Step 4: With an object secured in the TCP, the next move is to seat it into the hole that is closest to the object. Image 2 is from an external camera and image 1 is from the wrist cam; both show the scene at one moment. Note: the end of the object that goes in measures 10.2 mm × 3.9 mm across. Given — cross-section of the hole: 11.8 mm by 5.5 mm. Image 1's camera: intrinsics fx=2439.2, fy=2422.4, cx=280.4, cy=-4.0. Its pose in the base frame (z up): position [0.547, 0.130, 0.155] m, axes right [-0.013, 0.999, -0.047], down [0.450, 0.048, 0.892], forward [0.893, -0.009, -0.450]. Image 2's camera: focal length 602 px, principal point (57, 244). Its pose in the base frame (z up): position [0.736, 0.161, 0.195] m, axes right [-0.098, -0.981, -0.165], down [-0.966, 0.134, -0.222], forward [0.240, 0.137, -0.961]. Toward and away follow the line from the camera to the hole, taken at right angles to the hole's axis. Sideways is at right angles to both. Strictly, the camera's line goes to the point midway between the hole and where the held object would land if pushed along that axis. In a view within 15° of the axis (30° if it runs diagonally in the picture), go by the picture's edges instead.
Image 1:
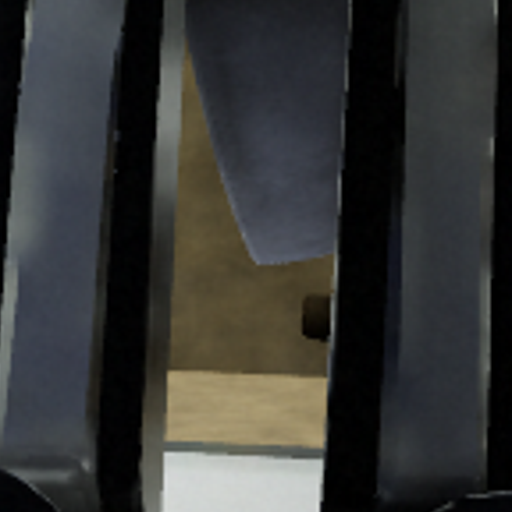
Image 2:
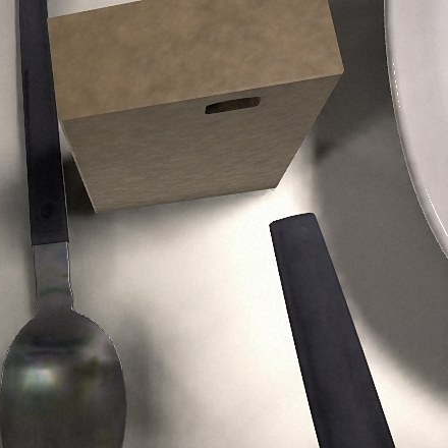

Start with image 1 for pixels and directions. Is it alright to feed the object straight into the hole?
Not yet. Swing the object's back end 11 degrees away from the camera, pivoting on its leading end. Roll it 12 degrees clockwise, as seen from its back end. Shift the object 7 mm right and 2 mm away from the camera. Then push it straight in.
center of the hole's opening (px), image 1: (357, 320)
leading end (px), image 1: (297, 244)
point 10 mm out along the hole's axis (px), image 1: (361, 288)
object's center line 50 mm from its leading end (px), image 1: (289, 125)
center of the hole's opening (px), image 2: (232, 105)
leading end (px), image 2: (290, 216)
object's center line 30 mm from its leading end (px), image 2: (331, 362)
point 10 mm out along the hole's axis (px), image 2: (240, 147)
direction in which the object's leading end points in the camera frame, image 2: [-0.09, -0.91, 0.41]
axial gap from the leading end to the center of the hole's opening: 27 mm
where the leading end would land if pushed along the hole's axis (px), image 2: (266, 95)
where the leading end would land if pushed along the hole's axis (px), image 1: (292, 335)

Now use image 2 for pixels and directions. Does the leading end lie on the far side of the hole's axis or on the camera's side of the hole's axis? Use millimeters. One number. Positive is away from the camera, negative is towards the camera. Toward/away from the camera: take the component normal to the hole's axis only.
-1
